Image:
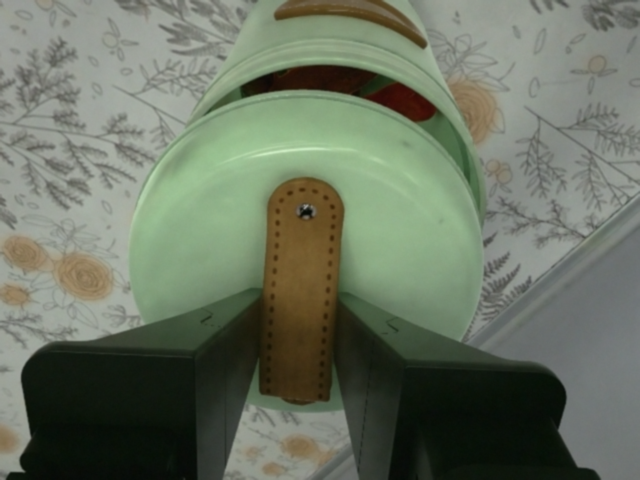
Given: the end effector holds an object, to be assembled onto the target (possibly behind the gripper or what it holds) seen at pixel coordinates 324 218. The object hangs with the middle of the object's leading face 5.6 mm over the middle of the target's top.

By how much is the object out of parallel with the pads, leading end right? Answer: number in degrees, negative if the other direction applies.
2
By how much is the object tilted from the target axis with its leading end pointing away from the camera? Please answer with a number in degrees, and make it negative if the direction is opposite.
-1
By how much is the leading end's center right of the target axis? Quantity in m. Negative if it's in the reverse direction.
-0.005
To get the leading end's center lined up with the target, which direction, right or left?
Right
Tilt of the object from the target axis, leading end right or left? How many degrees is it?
1° left
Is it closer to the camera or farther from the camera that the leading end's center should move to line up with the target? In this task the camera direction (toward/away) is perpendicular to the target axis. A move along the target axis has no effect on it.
Closer
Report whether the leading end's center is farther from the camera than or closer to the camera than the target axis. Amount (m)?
0.011 m farther
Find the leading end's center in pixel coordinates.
(307, 254)
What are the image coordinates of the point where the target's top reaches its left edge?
(164, 205)
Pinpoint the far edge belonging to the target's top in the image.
(314, 338)
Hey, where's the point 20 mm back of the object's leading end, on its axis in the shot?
(304, 292)
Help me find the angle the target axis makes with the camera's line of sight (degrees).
30
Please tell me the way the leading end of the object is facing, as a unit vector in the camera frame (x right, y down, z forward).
[0.02, -0.55, 0.83]
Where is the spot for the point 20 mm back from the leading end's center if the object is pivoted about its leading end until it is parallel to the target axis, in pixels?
(303, 291)
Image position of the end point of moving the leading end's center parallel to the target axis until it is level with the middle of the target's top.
(308, 245)
